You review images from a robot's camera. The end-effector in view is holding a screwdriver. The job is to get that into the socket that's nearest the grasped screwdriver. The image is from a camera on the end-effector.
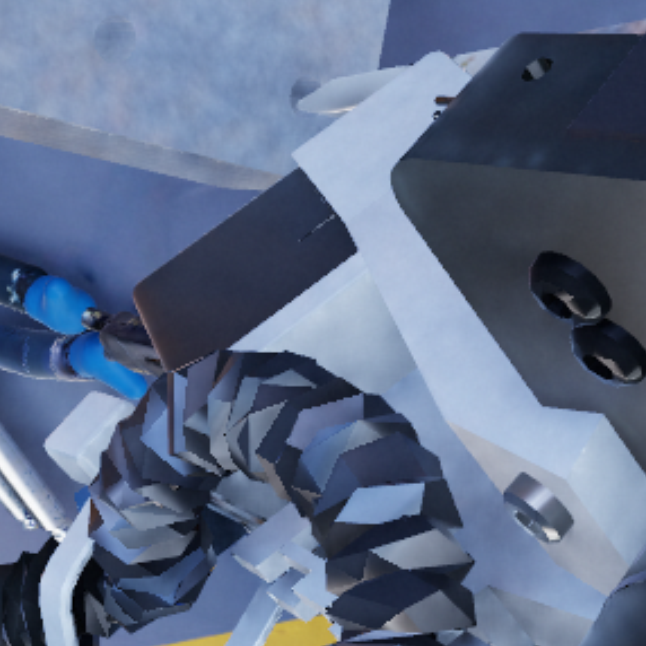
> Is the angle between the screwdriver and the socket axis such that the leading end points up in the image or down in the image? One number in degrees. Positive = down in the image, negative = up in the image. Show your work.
Leading end at (300, 105)
10 mm back along its center line: (349, 98)
If it were straight, that would be at (346, 105)
The difference has a component of 7.8 px up in the image
At about 6.89 px/mm, that's 7.8 / 6.89 = 1.1 mm
Its rear end leans asin(1.1 / 10) = 6° that way, so its leading end points down in the image
So: 6
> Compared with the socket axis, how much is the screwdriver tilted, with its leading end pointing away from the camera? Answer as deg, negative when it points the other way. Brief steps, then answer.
If it were straight, the screwdriver would be seen about 41° from end-on
It's seen about 44° from end-on
Its rear end leans 44 - 41 = 3° away from the camera, so its leading end points toward the camera
So: -3
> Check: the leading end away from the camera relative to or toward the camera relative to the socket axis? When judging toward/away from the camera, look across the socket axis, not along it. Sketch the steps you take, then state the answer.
Leading end at (300, 105), socket at (307, 97)
Gap along the axis ≈ 7.7 mm
Pushed straight in, it lands at (266, 105)
Its miss has a component of 40.6 px toward the camera
Scale that way ≈ 5.11 px/mm
Offset = 40.6 / 5.11 = 7.9 mm
So: Toward
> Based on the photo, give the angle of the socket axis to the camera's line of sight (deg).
41°
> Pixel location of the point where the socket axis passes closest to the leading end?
(341, 97)
